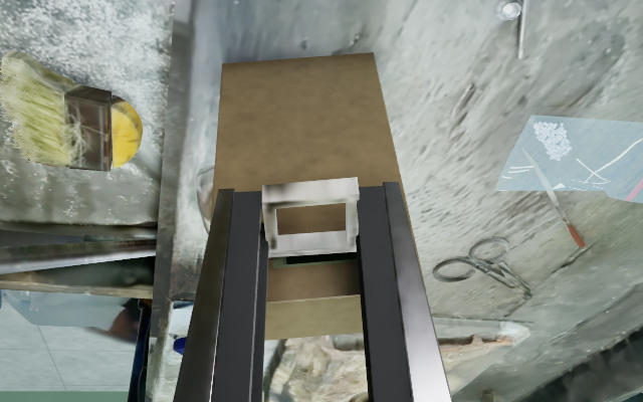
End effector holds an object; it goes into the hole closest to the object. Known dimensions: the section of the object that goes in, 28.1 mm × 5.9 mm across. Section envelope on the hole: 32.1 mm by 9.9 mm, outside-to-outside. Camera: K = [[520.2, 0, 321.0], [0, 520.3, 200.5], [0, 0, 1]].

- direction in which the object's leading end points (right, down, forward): [0.05, 0.62, 0.78]
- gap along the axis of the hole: 0.002 m
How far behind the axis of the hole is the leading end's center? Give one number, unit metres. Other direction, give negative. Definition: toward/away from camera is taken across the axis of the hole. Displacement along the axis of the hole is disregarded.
-0.001
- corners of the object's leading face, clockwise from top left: (268, 242), (356, 235), (357, 251), (267, 257)
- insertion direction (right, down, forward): [0.04, 0.62, 0.79]
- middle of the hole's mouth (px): (333, 247)
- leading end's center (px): (312, 246)
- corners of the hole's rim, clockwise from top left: (282, 238), (381, 230), (386, 256), (283, 264)
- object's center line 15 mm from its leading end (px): (308, 218)
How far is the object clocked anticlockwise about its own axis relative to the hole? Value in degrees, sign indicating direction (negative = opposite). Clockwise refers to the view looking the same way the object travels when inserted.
-1.4
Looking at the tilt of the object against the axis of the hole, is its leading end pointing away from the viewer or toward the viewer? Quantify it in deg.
0.4 degrees toward
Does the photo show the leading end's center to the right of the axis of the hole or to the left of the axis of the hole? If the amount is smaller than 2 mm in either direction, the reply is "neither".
left
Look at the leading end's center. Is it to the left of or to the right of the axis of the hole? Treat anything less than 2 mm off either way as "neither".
left
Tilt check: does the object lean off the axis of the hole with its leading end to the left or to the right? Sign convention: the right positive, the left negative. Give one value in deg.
1.0
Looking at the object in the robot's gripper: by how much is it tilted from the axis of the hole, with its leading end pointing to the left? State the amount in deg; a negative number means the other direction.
-1.0
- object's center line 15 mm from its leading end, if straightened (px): (309, 218)
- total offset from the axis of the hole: 0.007 m
